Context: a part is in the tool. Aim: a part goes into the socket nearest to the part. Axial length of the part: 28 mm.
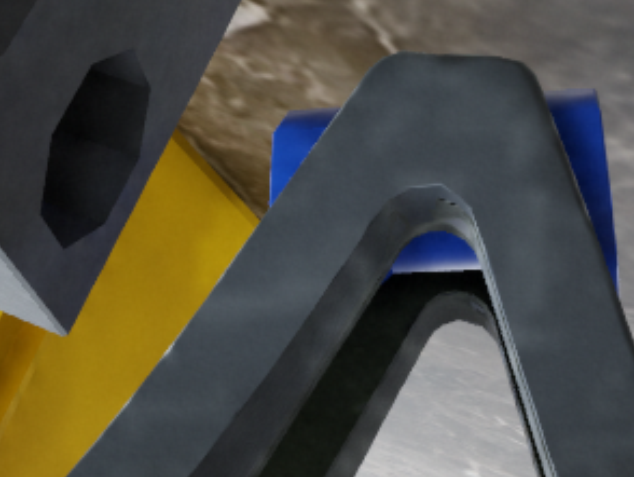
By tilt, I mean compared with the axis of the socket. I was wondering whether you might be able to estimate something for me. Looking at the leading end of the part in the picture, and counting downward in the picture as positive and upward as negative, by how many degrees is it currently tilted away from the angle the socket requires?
+22°
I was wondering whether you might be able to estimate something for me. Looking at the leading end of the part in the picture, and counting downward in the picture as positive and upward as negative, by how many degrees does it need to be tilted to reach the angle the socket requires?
-22°
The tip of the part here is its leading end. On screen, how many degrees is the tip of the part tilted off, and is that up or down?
22°, down
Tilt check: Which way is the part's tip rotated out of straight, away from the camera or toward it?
The tip is rotated 3° toward the camera.
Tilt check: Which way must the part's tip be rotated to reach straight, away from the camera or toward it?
The tip must be rotated 3° away from the camera.
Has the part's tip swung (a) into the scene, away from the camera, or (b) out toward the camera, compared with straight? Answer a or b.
b
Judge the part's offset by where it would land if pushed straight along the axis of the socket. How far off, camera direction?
5.2 mm too far from the camera.
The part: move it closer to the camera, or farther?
Closer
